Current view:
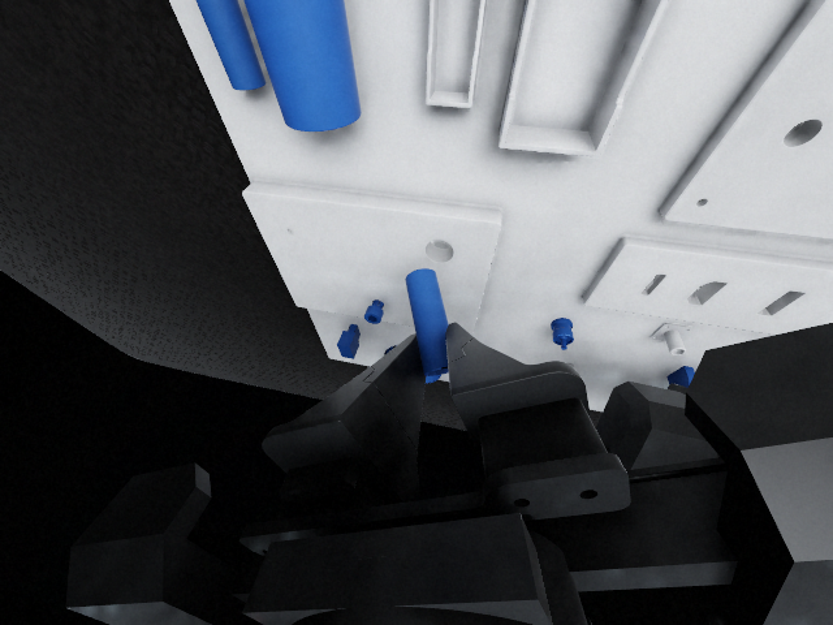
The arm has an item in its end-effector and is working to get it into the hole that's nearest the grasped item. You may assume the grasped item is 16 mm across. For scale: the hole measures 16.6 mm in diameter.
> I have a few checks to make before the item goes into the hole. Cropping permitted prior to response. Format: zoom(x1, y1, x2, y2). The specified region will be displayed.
zoom(230, 130, 510, 410)
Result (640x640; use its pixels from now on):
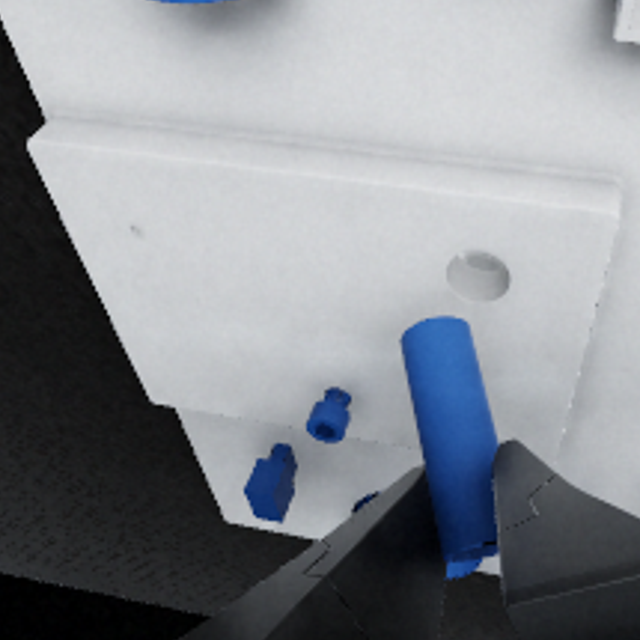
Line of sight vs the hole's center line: 40.2°
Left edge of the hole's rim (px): (446, 269)
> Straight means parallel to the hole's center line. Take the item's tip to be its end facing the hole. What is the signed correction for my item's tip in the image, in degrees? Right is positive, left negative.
25.0°
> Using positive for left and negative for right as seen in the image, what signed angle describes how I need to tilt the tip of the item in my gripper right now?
-25.0°
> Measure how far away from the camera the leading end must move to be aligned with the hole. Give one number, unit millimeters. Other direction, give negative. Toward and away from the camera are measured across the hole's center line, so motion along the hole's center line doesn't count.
8.0
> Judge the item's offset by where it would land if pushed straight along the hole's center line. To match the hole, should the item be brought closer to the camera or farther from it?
Farther
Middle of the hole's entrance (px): (477, 278)
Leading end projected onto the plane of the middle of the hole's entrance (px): (459, 247)
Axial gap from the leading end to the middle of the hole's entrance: 31.2 mm
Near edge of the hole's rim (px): (485, 252)
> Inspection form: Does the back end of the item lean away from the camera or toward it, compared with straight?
The back end leans 14.5° away from the camera.
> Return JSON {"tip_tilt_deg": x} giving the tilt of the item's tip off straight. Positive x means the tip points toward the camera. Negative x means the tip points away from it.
{"tip_tilt_deg": 14.5}
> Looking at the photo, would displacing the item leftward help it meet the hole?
No
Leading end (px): (434, 333)
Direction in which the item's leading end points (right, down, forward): [-0.19, -0.91, 0.36]
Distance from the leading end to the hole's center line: 10.3 mm
